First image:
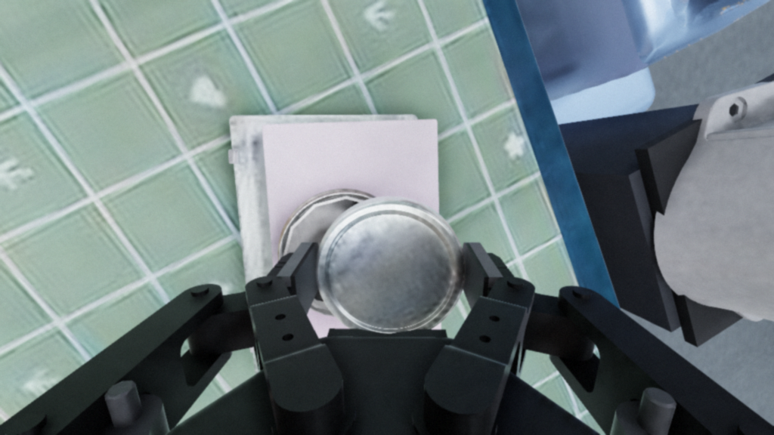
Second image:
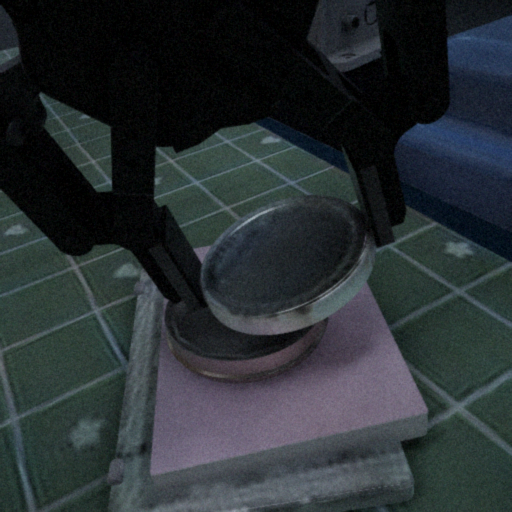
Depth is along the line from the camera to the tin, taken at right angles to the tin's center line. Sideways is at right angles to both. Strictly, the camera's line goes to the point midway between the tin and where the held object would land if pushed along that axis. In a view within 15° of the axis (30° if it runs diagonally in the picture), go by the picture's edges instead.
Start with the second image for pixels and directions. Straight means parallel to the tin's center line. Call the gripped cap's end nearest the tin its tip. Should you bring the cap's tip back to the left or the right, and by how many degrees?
The left, 13.5°
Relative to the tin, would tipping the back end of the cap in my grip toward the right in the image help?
Yes
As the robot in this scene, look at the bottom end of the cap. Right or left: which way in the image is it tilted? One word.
right
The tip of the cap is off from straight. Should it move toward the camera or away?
toward
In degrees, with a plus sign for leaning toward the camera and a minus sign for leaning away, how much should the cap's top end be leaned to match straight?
-3.3°
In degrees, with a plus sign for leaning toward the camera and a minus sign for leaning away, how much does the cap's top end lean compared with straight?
+3.3°
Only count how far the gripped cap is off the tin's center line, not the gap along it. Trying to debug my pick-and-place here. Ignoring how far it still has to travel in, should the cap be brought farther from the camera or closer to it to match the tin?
Farther
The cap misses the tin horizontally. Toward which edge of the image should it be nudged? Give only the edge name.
left
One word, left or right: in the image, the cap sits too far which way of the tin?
right
